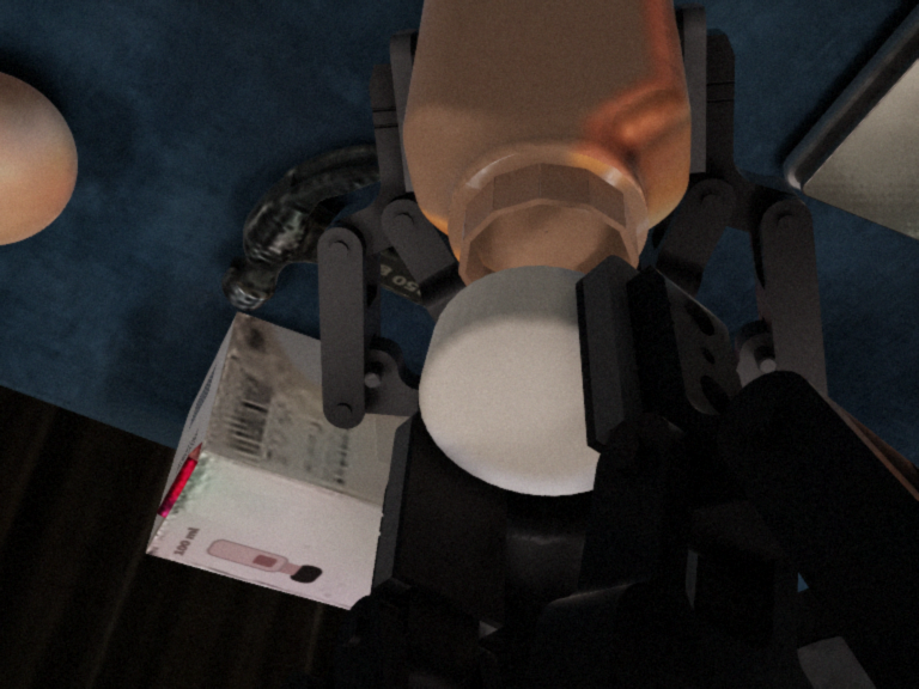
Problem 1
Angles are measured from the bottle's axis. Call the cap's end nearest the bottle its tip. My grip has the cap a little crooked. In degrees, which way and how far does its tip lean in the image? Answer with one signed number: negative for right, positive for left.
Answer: -4°
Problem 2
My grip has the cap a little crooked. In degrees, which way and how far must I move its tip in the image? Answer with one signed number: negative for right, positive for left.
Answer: 4°
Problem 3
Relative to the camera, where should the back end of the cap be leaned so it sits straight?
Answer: Away from the camera
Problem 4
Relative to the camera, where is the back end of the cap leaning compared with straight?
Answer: Toward the camera
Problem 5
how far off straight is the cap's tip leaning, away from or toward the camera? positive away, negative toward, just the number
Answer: +11°
